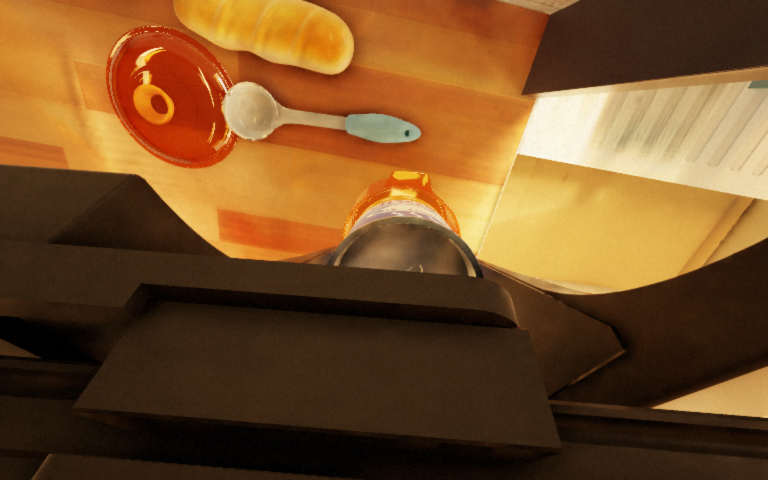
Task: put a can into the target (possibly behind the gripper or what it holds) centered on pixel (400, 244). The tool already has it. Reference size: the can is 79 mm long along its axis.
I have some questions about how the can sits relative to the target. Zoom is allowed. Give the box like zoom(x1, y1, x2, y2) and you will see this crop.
zoom(280, 70, 510, 300)
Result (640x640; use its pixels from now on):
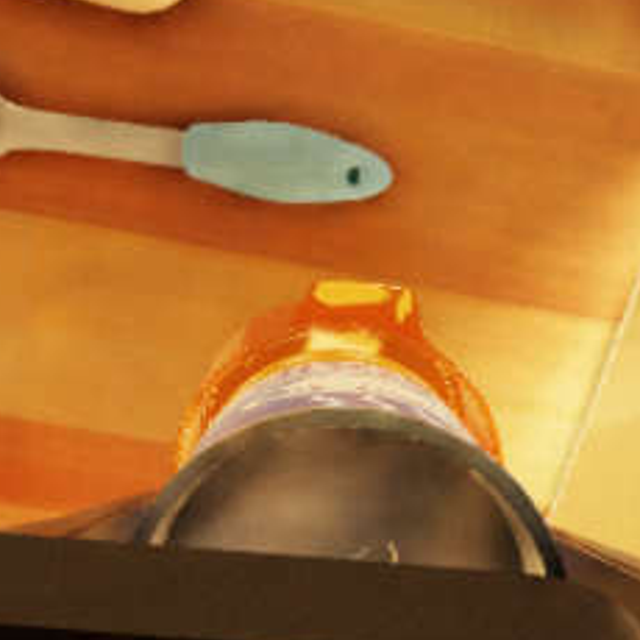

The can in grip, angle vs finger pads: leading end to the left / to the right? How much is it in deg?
0.5 degrees right

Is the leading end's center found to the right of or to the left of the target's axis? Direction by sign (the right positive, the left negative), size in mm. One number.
-0.6

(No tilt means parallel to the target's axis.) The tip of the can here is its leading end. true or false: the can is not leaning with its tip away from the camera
false

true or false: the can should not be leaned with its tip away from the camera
true

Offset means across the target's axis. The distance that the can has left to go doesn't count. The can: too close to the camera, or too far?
Too close

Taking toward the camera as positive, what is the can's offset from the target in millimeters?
5.5 mm
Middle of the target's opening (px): (336, 485)
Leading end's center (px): (334, 483)
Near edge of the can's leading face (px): (322, 349)
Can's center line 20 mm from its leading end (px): (335, 508)
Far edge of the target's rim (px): (347, 613)
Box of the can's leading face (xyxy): [200, 348, 468, 606]
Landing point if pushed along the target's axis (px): (332, 466)
